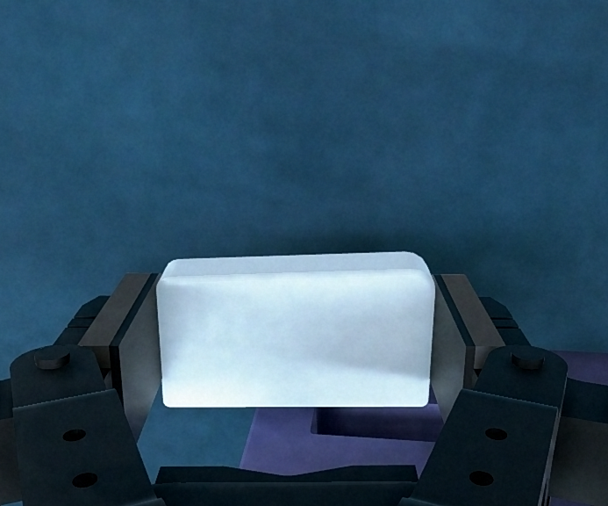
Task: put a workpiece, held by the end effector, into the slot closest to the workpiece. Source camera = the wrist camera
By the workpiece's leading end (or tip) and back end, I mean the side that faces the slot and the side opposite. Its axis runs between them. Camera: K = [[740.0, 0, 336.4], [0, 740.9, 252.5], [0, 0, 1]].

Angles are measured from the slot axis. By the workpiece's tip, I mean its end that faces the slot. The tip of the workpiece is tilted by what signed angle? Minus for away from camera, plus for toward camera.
+9°

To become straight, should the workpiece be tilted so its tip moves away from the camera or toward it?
It should be tilted so its tip moves away from the camera.

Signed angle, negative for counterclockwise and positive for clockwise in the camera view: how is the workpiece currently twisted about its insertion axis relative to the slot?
-7°

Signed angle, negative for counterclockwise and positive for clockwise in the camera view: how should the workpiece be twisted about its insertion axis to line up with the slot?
7°

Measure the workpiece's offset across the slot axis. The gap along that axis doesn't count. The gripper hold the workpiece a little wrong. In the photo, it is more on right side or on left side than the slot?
Left side

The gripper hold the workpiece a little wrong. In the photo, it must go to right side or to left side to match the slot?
Right side

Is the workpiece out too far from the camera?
No

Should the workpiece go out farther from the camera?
Yes
